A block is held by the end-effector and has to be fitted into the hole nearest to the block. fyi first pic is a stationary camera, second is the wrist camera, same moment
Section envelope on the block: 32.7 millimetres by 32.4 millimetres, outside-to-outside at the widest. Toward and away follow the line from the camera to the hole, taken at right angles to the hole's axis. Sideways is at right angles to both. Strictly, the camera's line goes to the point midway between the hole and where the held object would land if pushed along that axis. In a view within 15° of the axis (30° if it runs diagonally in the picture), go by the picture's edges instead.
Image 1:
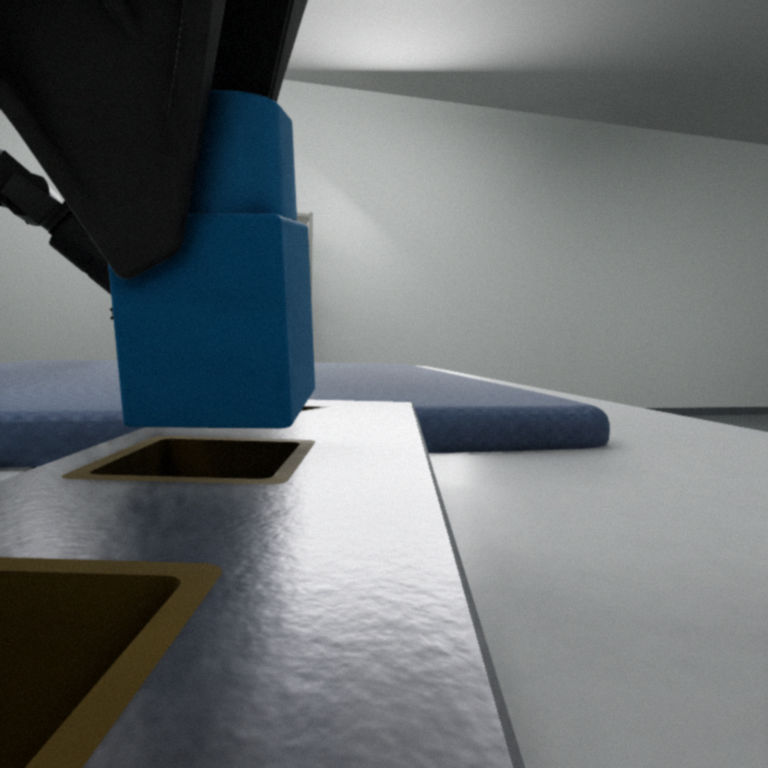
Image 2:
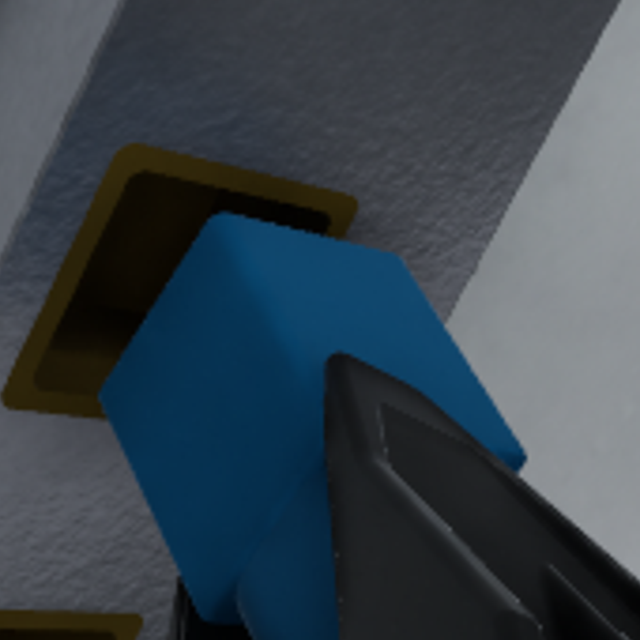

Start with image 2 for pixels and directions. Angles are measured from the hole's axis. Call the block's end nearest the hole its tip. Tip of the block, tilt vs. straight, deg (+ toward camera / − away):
3.5°
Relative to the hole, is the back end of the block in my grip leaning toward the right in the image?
No
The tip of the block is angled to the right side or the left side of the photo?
It is angled to the right side.
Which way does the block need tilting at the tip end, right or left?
Left
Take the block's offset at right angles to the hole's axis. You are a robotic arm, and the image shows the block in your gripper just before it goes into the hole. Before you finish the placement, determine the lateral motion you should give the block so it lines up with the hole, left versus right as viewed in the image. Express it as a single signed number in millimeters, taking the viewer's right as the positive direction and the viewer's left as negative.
-4.6 mm
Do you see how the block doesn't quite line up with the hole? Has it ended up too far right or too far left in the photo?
It's ended up too far right.
